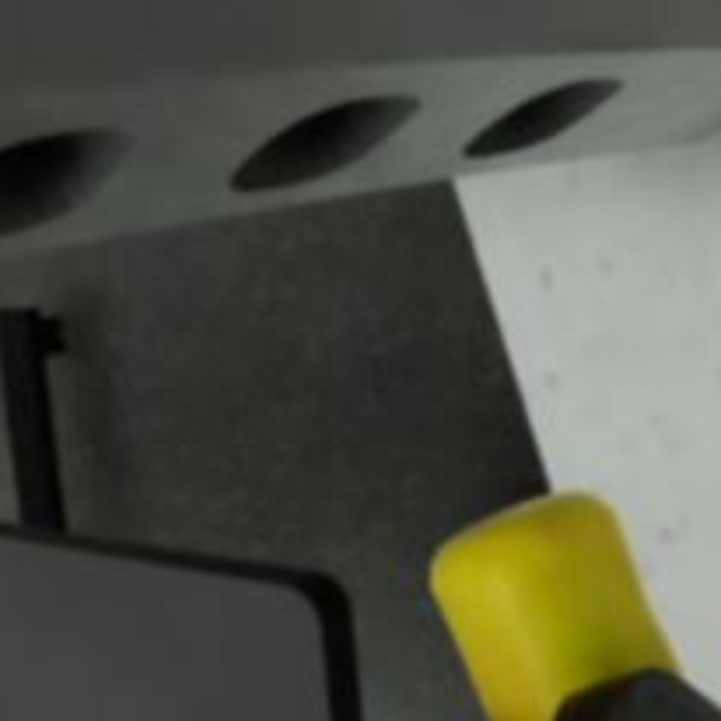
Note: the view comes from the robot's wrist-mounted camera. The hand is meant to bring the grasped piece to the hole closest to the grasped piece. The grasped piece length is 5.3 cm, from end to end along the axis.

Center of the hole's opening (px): [325, 144]
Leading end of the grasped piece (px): [505, 512]
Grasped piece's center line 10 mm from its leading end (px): [560, 637]
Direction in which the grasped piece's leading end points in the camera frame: [-0.41, -0.91, 0.00]
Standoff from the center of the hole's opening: 3.2 cm
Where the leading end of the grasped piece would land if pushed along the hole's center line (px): [330, 126]
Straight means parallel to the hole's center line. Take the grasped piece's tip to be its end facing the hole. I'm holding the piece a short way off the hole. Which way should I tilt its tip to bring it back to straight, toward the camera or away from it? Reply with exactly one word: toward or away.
away
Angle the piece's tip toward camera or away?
away
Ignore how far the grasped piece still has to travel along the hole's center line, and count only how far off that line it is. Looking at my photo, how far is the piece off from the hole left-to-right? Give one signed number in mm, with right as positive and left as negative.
+1 mm
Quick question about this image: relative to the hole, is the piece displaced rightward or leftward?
It's displaced rightward.
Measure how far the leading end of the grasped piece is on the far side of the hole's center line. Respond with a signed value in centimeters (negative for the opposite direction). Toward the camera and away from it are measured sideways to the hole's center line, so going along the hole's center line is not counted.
-0.4
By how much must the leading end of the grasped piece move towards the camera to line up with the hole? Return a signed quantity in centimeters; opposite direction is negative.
-0.4
